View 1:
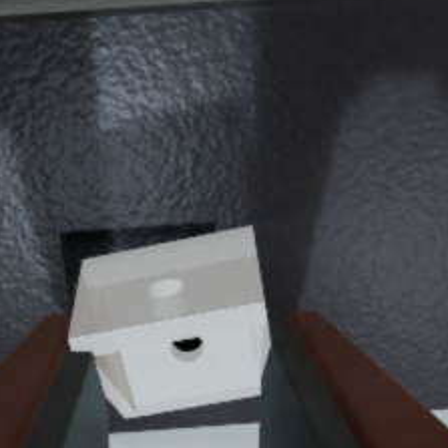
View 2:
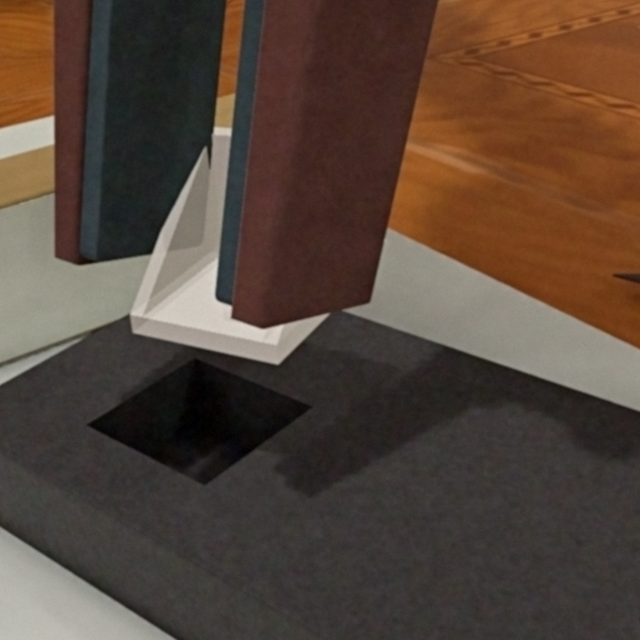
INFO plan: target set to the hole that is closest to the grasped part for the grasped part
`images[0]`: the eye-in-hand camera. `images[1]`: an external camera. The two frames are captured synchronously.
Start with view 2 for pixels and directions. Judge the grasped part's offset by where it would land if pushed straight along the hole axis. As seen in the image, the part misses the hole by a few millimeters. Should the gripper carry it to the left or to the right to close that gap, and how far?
To the left, 7 mm

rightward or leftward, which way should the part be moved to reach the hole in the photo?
leftward

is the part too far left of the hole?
no

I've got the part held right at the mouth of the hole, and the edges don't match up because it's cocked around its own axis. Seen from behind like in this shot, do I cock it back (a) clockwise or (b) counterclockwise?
a

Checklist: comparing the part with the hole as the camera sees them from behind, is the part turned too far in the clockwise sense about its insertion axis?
No

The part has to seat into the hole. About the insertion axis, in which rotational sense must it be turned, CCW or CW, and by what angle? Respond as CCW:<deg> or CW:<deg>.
CW:8.9

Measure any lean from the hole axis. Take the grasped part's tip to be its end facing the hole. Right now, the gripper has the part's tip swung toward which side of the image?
Right

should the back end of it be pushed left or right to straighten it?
right
